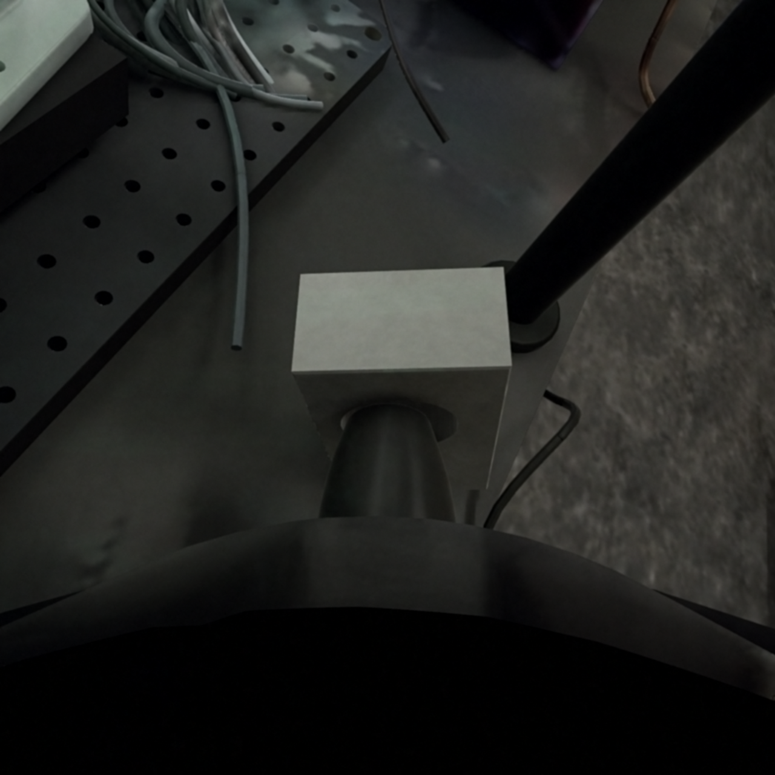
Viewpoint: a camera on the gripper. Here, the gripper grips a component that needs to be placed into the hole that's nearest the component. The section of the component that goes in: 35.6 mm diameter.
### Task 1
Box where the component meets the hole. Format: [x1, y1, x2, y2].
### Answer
[270, 310, 510, 550]
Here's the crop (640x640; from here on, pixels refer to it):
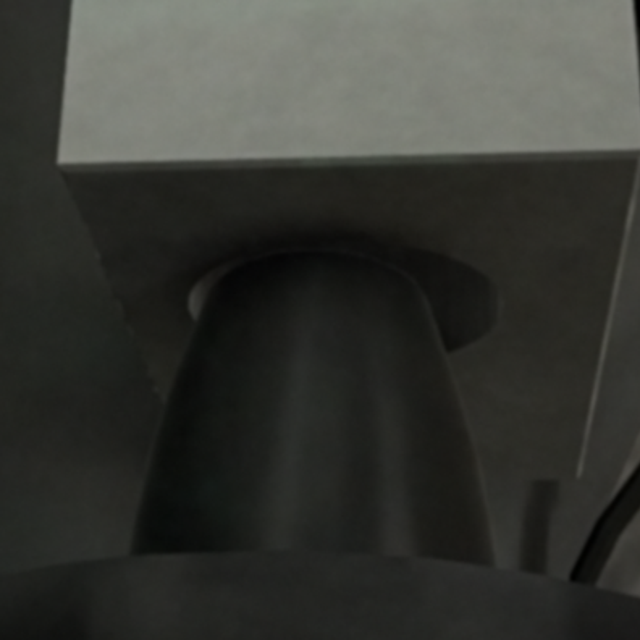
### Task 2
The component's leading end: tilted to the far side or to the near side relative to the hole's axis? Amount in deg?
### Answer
far side, 4.1°
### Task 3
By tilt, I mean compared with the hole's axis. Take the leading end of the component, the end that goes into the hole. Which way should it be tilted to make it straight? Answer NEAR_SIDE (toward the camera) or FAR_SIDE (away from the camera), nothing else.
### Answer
NEAR_SIDE
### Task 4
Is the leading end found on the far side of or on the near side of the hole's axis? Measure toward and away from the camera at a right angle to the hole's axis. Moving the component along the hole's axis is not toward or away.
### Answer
near side
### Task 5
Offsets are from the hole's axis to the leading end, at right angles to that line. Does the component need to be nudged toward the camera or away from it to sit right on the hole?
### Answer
Away from it
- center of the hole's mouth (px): [345, 309]
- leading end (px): [315, 296]
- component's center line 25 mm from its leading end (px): [313, 505]
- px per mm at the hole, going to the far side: 3.4
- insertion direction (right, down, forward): [0.01, -0.89, 0.46]
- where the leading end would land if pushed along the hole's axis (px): [315, 276]
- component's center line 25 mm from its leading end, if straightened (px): [312, 510]
